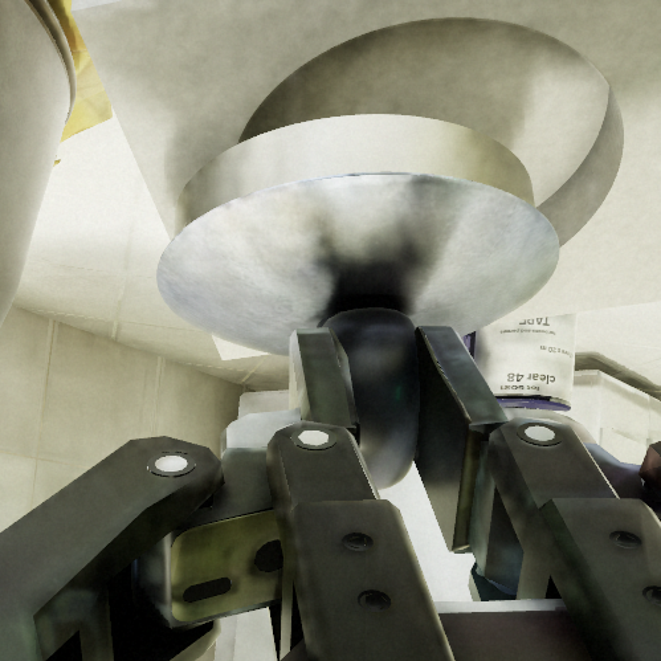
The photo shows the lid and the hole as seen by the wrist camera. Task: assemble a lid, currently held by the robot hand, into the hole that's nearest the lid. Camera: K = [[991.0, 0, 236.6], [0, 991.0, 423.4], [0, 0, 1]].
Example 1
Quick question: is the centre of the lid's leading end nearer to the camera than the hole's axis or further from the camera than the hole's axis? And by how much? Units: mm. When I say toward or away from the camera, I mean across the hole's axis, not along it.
10.0 mm nearer

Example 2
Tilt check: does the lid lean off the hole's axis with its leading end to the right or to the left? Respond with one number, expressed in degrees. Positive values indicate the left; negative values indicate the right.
-2

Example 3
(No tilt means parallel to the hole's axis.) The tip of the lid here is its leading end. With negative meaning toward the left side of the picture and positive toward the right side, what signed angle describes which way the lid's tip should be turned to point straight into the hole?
-2°

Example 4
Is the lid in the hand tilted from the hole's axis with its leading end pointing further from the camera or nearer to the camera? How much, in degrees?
13° nearer

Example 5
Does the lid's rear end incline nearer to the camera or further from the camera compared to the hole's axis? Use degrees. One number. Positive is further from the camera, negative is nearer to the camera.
+13
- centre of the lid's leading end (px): (350,219)
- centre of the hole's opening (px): (421,183)
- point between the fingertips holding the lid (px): (367,382)
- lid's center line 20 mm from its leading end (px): (355,315)
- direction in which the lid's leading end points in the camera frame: [-0.02, -0.95, 0.30]
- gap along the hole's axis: 16.1 mm
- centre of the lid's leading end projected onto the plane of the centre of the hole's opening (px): (345,159)
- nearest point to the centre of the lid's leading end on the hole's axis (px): (429,243)
